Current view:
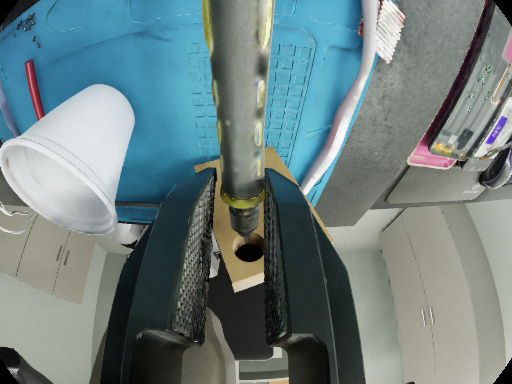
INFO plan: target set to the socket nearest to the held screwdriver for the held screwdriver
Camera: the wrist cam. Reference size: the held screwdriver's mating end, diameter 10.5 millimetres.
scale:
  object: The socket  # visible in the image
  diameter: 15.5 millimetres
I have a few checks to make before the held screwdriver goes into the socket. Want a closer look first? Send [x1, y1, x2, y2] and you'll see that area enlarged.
[170, 130, 330, 290]
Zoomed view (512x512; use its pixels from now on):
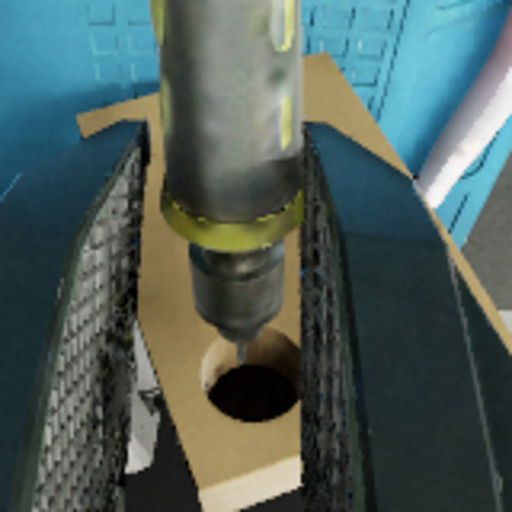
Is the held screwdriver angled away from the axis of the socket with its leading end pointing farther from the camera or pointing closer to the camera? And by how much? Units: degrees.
Closer, 13.2 degrees
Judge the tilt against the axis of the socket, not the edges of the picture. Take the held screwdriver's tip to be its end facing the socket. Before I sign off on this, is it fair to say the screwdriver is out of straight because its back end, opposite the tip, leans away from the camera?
Yes
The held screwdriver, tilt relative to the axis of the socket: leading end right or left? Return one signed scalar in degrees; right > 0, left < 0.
1.3
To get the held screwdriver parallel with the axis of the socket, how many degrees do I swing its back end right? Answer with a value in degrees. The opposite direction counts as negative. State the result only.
1.3
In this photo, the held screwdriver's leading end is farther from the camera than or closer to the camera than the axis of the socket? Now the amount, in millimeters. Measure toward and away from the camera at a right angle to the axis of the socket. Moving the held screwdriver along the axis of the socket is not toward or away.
Closer, 2.9 mm
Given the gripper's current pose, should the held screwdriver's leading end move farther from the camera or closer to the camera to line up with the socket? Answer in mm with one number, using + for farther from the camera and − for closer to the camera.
2.9
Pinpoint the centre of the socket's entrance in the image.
(253, 372)
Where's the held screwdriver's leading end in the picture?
(241, 362)
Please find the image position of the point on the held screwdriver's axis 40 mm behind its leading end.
(230, 92)
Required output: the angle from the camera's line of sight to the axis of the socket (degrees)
22.3 degrees
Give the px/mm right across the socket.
6.9
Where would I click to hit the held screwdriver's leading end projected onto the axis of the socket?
(254, 342)
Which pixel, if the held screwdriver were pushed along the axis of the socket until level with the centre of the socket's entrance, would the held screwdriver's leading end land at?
(242, 390)
